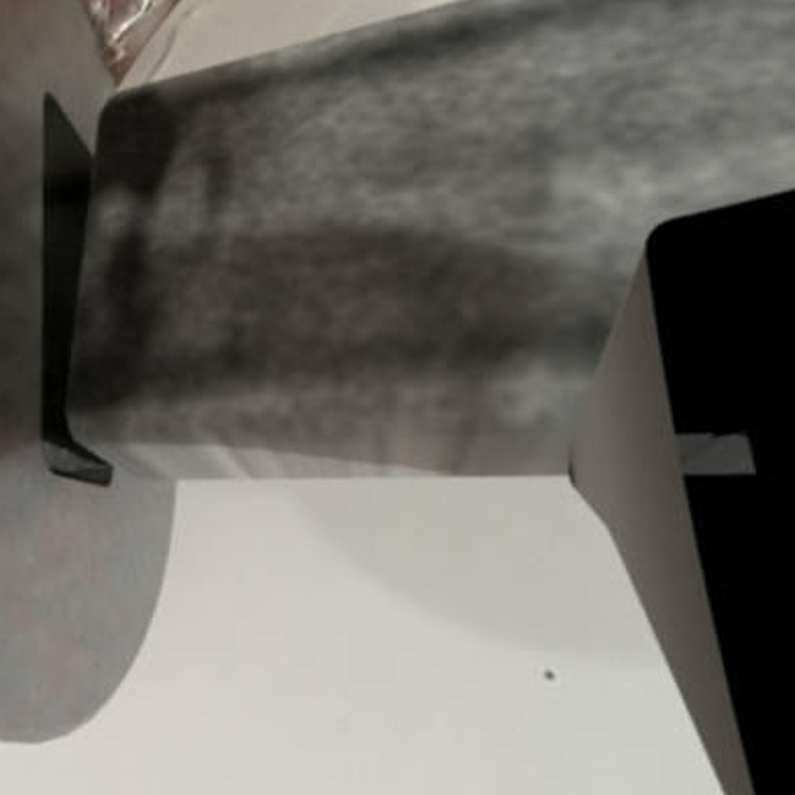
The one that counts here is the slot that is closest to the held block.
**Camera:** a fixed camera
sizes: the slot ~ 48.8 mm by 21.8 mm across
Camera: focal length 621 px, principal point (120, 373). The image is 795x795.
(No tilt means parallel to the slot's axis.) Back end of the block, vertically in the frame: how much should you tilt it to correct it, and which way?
2°, up
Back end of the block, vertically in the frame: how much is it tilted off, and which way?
2°, down
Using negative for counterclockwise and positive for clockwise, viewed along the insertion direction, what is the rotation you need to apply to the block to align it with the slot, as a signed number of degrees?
-7°
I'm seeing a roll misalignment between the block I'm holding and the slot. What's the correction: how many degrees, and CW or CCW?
7° CCW
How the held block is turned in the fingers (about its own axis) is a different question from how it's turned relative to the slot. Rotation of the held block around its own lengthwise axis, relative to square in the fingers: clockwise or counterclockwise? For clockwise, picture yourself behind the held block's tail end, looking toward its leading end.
Clockwise
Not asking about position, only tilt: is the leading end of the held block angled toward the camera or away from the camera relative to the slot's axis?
Away
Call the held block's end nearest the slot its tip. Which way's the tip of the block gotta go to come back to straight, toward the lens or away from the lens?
Toward
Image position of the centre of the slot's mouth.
(80, 292)
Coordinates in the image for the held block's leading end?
(109, 285)
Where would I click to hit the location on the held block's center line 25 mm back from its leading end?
(313, 257)
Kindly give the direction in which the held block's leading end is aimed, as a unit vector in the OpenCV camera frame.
[-0.92, 0.08, 0.38]
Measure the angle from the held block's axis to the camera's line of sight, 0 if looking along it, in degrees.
68°
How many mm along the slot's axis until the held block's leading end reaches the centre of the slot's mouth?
4 mm
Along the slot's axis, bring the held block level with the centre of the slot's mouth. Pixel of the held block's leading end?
(78, 291)
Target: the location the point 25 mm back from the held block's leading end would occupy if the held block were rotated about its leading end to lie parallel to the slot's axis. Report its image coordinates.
(313, 249)
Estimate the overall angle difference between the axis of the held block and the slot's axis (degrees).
5°
